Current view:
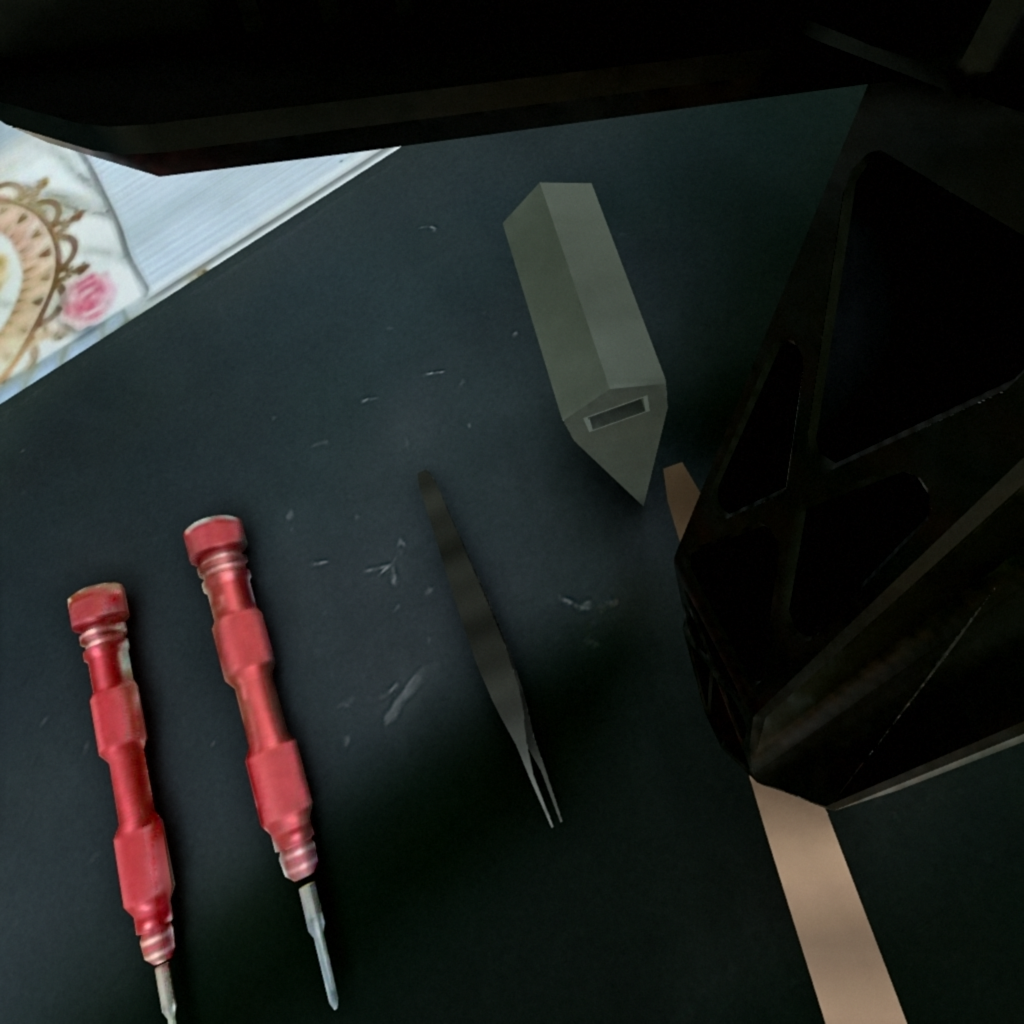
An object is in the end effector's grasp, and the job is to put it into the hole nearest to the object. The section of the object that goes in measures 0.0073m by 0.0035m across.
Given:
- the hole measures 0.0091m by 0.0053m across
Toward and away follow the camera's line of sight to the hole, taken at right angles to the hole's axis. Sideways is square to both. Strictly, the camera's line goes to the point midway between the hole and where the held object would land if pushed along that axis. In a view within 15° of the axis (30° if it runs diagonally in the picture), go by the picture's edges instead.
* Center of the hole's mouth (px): [617, 414]
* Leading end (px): [673, 467]
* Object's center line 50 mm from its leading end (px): [783, 783]
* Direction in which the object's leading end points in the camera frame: [-0.23, -0.93, 0.30]
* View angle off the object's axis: 73°
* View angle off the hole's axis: 66°
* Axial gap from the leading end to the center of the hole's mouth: 9.2 mm
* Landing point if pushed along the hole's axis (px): [656, 419]
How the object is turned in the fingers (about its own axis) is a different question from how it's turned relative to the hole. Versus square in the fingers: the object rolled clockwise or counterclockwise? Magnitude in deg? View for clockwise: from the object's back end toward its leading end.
Counterclockwise, 28°
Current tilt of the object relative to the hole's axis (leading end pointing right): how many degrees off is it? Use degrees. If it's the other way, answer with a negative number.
+1
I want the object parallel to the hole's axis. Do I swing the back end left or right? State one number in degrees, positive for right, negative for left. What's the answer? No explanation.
+1
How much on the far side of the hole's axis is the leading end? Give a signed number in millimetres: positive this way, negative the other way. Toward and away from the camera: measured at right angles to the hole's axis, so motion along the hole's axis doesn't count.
+8.1
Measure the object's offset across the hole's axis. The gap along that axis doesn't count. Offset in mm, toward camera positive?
-8.1 mm
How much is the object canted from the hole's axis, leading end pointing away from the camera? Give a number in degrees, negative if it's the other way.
0
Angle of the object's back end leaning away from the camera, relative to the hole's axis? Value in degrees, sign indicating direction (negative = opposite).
0
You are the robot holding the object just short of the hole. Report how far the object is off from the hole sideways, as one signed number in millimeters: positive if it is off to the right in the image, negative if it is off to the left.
+5.8 mm
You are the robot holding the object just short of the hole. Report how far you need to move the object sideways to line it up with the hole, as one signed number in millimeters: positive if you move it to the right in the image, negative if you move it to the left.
-5.8 mm
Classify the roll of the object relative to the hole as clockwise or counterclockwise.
Counterclockwise
